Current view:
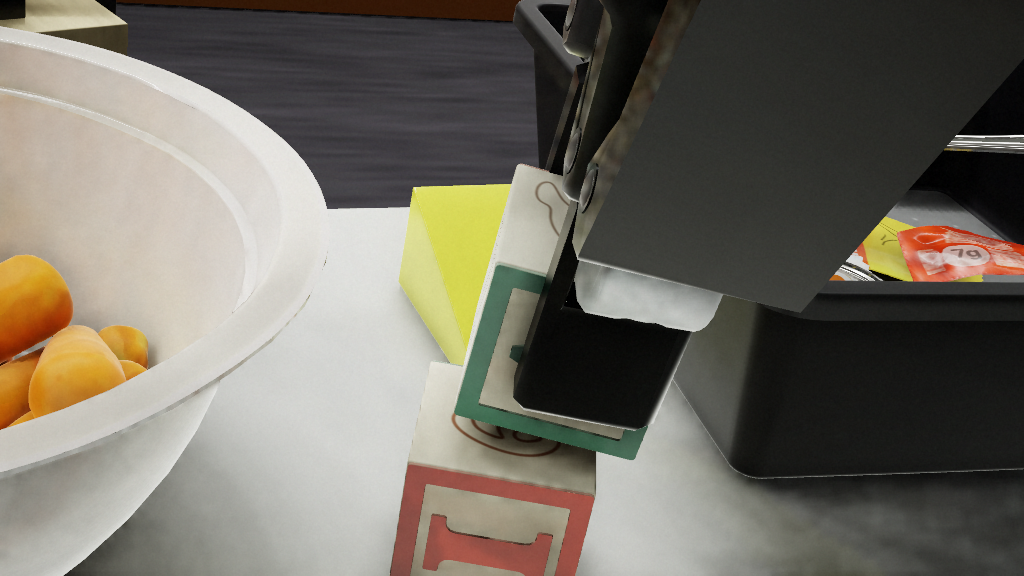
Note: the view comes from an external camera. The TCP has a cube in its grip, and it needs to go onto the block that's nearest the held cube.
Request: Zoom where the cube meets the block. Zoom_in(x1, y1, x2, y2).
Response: zoom_in(330, 96, 810, 576)
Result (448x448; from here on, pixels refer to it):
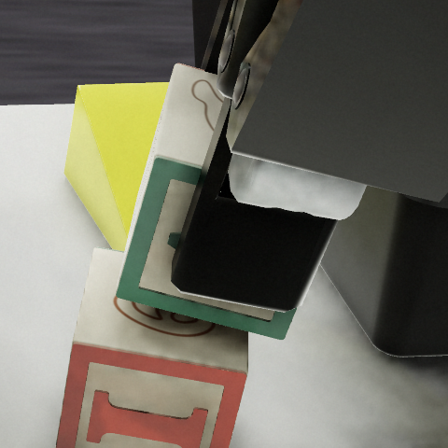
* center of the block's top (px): [166, 305]
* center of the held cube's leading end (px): [206, 263]
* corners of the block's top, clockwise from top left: [93, 244], [250, 272], [249, 374], [70, 342]
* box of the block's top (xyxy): [70, 244, 250, 374]
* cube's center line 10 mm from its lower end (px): [221, 220]
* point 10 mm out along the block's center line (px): [176, 258]
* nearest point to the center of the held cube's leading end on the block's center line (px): [172, 276]
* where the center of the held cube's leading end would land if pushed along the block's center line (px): [200, 292]
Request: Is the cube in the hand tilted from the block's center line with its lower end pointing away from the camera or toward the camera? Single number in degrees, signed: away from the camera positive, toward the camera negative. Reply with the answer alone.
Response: 6
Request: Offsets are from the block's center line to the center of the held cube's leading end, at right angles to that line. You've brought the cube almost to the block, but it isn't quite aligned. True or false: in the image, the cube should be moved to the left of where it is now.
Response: True
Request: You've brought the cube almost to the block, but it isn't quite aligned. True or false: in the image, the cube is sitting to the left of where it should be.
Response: False
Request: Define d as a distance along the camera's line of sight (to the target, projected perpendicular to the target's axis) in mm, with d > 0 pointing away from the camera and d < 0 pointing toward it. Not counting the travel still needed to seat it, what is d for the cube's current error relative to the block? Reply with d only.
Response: 6.3
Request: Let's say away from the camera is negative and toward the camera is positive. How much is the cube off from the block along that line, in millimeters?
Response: -6.3 mm
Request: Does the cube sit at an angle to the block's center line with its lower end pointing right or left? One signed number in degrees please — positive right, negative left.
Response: -5
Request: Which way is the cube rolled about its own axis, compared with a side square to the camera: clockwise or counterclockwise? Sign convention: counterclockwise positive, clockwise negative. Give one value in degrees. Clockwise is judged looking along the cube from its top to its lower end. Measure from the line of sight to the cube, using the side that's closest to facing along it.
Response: 7
